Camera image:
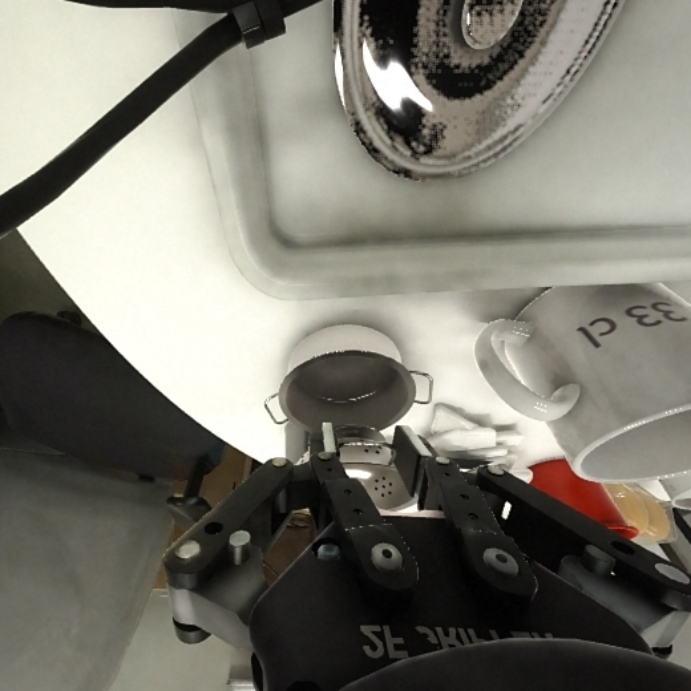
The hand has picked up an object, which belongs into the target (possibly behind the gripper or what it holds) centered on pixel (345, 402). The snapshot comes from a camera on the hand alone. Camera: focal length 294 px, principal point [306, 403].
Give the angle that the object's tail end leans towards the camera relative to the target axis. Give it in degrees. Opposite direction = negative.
-2
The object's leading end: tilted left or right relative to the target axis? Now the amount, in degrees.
right, 1°
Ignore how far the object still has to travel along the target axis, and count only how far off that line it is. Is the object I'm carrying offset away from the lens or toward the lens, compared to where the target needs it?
It's offset away from the lens.
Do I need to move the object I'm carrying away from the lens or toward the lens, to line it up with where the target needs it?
I need to move it toward the lens.
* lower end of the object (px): [348, 444]
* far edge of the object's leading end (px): [349, 460]
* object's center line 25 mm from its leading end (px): [350, 474]
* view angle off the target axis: 51°
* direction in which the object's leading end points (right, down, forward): [0.04, -0.80, 0.60]
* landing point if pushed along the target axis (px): [347, 423]
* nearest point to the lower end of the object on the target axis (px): [347, 423]
